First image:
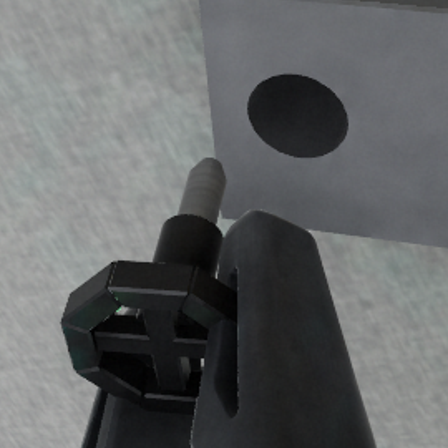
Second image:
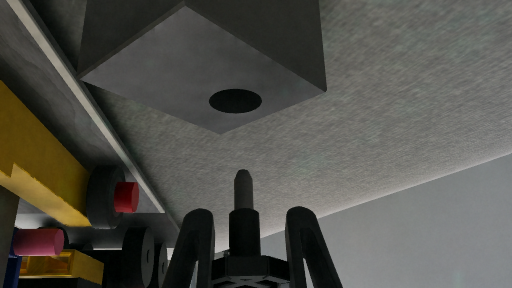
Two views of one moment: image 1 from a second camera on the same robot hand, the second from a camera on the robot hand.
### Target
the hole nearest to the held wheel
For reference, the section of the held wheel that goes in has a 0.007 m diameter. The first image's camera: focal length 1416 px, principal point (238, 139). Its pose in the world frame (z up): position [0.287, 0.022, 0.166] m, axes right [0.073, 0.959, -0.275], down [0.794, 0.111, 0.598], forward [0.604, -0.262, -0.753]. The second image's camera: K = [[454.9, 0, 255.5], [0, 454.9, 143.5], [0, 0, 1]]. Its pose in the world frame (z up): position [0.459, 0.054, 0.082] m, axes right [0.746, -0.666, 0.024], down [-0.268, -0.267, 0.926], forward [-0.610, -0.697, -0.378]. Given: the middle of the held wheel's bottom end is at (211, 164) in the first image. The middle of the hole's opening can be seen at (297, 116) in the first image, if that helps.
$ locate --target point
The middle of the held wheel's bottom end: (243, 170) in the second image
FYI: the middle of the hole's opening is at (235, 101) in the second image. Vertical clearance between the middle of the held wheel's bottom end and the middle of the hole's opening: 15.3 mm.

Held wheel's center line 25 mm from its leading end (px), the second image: (245, 274)
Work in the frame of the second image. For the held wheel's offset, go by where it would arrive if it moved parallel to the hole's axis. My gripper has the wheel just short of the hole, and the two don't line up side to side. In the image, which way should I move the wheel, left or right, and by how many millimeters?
Left, 2 mm
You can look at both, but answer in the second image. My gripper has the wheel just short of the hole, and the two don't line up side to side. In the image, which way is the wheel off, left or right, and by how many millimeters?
Right, 2 mm
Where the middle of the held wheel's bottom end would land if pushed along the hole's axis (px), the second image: (242, 114)
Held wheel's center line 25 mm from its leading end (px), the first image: (166, 334)
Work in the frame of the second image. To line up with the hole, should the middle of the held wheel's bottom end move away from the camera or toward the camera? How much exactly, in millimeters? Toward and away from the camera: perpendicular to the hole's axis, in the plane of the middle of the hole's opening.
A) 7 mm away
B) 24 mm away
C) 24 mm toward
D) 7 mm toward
D
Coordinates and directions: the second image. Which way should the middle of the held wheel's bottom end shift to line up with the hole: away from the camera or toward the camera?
Toward
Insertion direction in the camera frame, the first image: [0.28, -0.60, 0.75]
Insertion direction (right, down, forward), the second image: [-0.02, -0.93, 0.38]
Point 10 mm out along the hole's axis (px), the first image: (276, 166)
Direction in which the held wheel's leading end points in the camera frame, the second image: [-0.03, -0.86, 0.51]
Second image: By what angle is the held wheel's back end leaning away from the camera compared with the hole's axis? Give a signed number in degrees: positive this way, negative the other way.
-8
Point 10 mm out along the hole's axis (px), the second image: (235, 139)
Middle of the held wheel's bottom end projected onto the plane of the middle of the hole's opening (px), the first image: (247, 88)
